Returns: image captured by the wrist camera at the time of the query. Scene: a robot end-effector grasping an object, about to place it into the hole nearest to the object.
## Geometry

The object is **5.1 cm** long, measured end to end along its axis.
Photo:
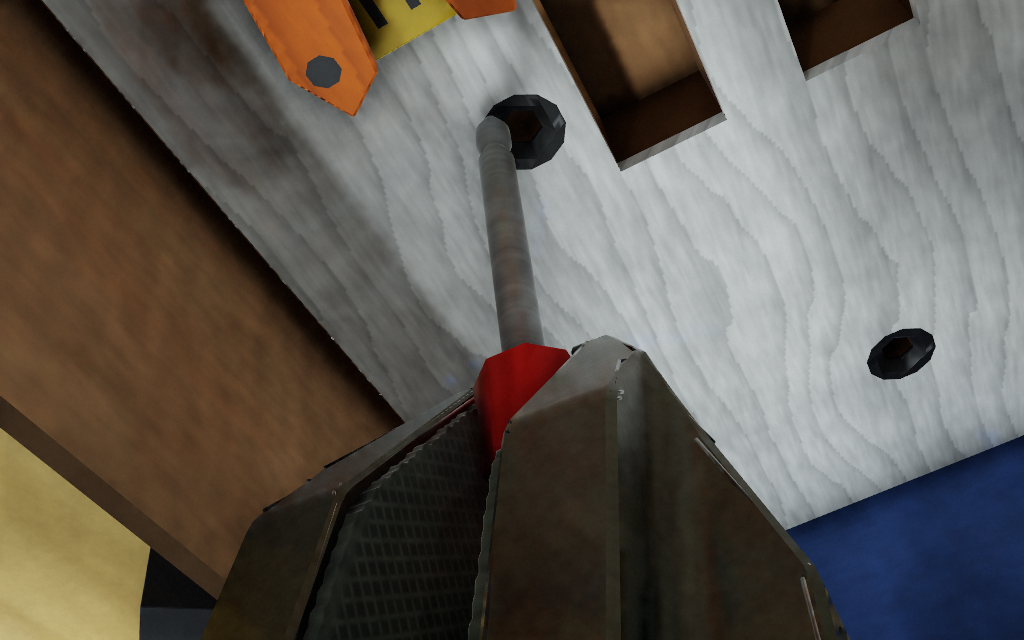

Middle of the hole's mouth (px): (523, 132)
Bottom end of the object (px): (490, 120)
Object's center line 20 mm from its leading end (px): (506, 231)
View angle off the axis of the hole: 31 degrees
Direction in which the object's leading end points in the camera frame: [-0.10, -0.70, 0.71]
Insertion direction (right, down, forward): [-0.12, -0.64, 0.76]

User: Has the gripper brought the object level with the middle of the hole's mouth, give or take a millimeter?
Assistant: Yes
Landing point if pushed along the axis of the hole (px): (489, 117)

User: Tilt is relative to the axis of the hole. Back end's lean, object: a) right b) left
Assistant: b

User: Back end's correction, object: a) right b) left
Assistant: a

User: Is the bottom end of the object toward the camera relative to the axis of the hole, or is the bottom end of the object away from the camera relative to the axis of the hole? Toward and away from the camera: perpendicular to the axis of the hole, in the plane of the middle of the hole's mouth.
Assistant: Toward

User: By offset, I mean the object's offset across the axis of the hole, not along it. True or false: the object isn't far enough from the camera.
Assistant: True

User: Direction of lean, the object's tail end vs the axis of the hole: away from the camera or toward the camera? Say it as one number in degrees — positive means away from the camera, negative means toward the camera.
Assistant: 4

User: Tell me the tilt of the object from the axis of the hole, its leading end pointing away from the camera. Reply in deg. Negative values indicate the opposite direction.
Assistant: -4
